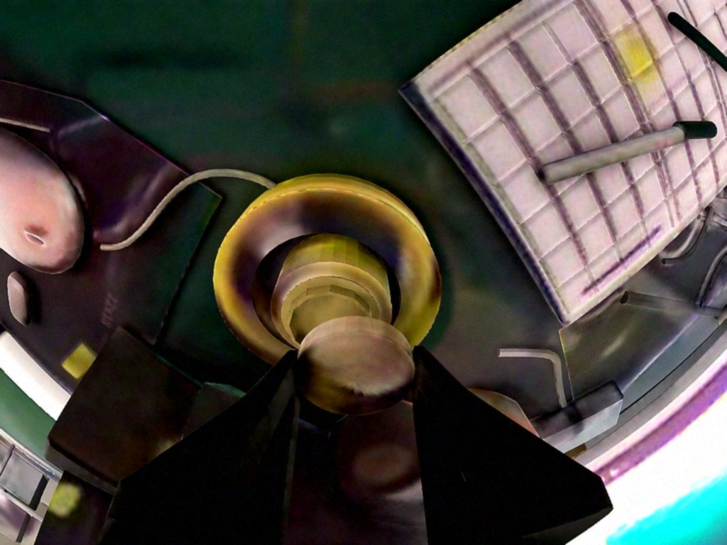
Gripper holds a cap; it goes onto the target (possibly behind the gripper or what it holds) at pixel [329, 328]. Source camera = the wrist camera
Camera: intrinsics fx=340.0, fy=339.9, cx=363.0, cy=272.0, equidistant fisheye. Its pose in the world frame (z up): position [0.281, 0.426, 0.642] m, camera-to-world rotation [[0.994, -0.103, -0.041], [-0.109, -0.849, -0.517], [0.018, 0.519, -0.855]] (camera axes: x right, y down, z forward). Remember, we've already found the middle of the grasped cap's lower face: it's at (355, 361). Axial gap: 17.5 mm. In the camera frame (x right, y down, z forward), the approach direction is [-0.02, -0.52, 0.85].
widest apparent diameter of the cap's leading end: 114 px
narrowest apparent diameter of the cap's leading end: 83 px
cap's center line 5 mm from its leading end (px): (355, 372)
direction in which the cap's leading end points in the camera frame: [-0.02, -0.47, 0.88]
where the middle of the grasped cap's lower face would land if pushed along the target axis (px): (355, 329)
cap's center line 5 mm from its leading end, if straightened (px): (355, 372)
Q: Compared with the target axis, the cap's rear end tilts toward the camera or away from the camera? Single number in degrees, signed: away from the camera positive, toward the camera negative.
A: -3
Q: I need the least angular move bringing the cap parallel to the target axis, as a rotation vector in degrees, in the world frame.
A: [3, 0, 0]
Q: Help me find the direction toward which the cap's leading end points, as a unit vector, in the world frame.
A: [-0.01, -0.05, -1.00]
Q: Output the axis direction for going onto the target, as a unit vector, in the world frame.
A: [0.00, 0.00, -1.00]
